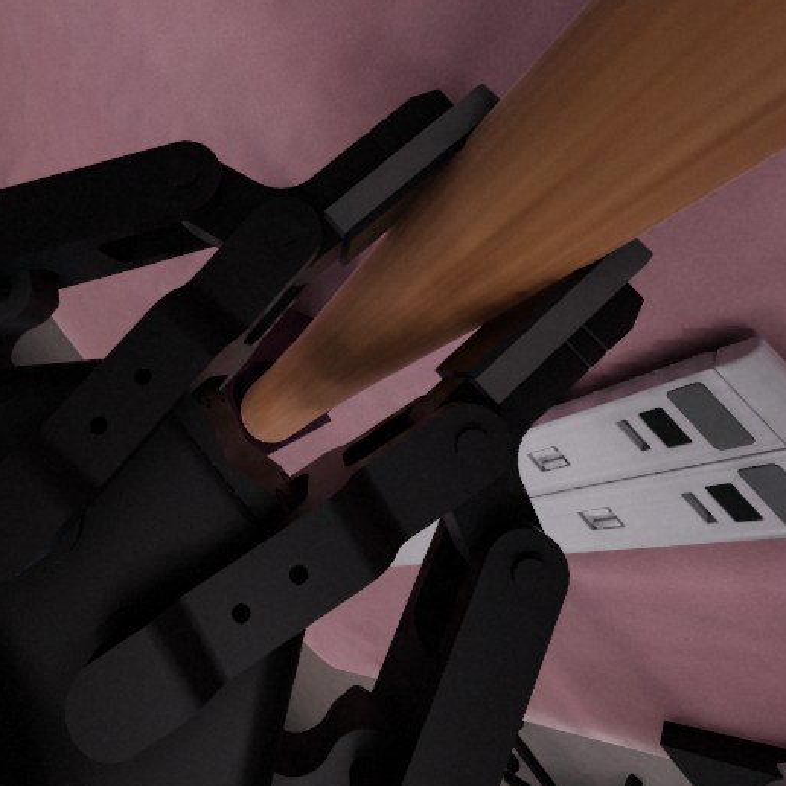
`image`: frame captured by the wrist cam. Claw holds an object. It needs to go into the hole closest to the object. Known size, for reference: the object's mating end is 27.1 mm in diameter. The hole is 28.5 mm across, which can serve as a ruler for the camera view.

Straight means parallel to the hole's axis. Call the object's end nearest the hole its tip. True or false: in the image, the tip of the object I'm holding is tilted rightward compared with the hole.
False

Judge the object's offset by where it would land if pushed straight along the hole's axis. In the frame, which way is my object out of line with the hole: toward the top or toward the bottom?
bottom

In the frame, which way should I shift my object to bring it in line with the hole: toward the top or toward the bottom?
top

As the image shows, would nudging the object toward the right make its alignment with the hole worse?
Yes

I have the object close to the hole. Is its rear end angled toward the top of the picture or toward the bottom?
Top

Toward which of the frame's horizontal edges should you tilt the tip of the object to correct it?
Toward the top edge

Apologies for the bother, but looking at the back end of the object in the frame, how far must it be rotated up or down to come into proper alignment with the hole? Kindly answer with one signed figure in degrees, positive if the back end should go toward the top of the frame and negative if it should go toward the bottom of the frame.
-5°
